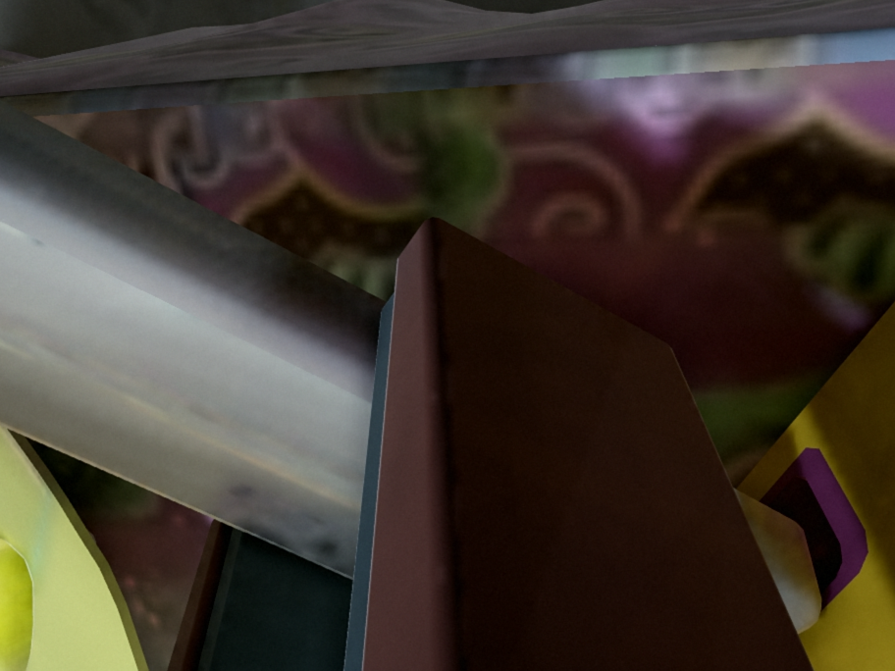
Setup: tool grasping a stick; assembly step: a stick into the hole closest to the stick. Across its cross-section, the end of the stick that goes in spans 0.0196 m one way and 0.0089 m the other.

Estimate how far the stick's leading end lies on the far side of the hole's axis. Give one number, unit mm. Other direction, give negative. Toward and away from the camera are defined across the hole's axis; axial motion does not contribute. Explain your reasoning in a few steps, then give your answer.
Leading end at [740, 627], hole at [745, 598]
Gap along the axis ≈ 0.8 mm
Pushed straight in, it lands at [748, 629]
Its miss has a component of 11.7 px closer to the camera
Scale that way ≈ 7.73 px/mm
Offset = 11.7 / 7.73 = 1.5 mm
Final answer: -1.5
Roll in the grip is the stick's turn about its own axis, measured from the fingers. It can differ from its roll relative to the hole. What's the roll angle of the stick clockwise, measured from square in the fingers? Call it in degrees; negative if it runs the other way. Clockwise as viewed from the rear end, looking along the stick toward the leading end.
+5
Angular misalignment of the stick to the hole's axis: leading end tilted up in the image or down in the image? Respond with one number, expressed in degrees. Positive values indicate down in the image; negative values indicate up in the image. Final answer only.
+6
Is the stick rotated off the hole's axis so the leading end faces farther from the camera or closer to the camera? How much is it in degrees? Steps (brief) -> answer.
If it were straight, the stick would be seen about 54° from end-on
It's seen about 52° from end-on
Its rear end leans 54 - 52 = 2° closer to the camera, so its leading end points farther from the camera
Final answer: farther, 2°
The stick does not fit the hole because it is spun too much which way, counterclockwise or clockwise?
clockwise
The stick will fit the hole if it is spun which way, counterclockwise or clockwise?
counterclockwise
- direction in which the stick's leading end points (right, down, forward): [0.85, 0.47, 0.25]
